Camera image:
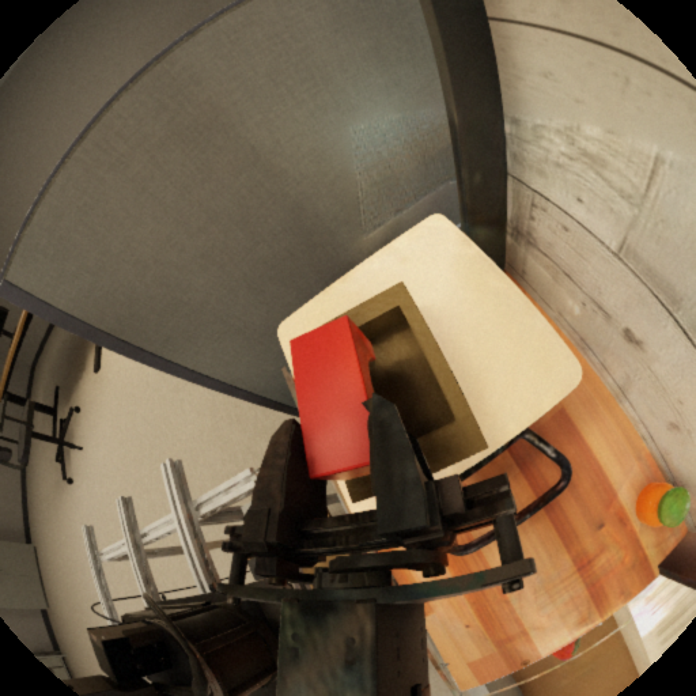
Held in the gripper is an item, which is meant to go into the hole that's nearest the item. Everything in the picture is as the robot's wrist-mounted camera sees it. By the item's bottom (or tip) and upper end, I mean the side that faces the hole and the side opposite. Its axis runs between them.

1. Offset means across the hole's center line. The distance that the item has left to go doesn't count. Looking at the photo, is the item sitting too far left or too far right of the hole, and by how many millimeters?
Too far left, 17.0 mm

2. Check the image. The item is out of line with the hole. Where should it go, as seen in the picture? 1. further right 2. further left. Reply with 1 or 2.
1

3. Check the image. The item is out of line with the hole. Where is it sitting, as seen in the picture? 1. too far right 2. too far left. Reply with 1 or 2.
2

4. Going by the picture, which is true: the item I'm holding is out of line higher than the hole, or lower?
lower

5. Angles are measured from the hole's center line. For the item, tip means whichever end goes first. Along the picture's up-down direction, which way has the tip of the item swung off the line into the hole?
Downward

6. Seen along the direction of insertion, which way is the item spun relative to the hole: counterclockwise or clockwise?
It's spun clockwise.

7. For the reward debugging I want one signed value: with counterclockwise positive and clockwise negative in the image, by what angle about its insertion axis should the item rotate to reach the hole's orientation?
6.2°
